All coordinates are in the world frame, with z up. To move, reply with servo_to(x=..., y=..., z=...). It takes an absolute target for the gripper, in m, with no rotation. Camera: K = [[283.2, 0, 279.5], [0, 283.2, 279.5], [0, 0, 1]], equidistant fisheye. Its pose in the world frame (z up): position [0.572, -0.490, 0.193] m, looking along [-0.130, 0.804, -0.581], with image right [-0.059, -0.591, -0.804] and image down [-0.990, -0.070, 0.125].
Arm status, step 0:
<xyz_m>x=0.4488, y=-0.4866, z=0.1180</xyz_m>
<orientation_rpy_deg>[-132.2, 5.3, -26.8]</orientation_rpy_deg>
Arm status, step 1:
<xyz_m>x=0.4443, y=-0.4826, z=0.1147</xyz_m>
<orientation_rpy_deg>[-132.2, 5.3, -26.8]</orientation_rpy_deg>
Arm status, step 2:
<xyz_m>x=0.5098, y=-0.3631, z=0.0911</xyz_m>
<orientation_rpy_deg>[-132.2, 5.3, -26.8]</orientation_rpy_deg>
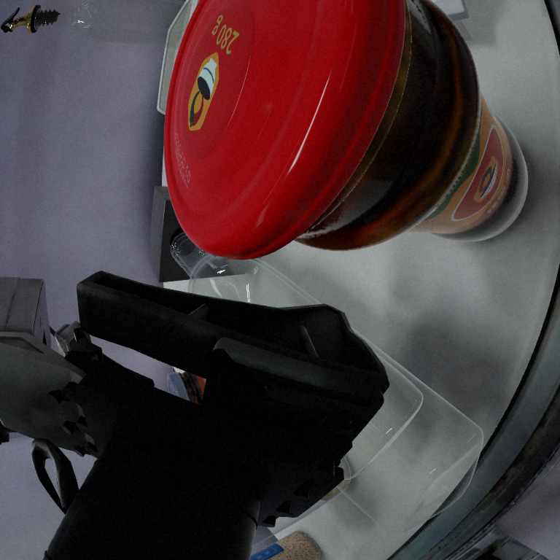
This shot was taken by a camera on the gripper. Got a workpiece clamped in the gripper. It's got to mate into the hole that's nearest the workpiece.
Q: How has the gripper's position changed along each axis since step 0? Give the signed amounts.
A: x=0.0610, y=0.1235, z=-0.0269
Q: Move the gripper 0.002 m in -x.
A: servo_to(x=0.5078, y=-0.3631, z=0.0911)
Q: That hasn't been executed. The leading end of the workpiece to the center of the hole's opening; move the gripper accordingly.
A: servo_to(x=0.5146, y=-0.3591, z=0.0883)
